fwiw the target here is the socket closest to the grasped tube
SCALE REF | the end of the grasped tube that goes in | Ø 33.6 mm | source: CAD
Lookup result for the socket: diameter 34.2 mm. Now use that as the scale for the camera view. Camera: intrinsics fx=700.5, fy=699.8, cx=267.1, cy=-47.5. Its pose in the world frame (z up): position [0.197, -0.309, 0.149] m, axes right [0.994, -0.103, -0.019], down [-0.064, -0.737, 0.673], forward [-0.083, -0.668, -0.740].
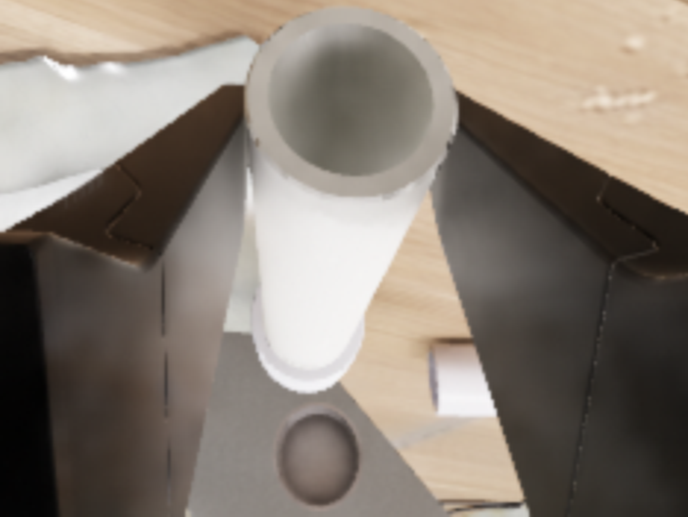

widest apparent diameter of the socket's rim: 101 px
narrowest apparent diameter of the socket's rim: 83 px
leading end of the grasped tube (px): (305, 332)

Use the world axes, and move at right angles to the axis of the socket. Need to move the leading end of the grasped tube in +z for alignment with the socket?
yes
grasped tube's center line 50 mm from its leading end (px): (310, 303)
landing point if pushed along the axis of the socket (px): (321, 419)
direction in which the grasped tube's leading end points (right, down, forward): [0.02, 0.60, 0.80]

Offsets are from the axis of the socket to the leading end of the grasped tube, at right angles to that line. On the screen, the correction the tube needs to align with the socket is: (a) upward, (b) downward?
(b) downward

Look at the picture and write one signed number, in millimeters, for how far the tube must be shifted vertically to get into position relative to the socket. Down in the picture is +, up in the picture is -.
+12 mm

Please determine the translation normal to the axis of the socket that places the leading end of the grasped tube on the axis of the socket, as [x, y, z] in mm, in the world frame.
[-2.0, 0.0, 12.3]
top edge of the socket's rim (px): (315, 405)

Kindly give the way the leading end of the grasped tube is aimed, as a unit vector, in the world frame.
[-0.09, -0.98, -0.19]

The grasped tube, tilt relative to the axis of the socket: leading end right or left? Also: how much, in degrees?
left, 5 degrees

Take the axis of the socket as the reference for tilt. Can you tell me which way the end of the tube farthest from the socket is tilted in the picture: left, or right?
Right
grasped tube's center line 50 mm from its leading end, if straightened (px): (293, 266)

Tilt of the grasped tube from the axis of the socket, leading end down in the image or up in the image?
up

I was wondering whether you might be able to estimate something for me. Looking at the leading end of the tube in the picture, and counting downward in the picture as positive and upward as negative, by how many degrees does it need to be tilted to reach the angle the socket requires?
+11°
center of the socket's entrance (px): (317, 454)
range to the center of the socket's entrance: 35.4 cm
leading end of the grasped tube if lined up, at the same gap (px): (300, 374)
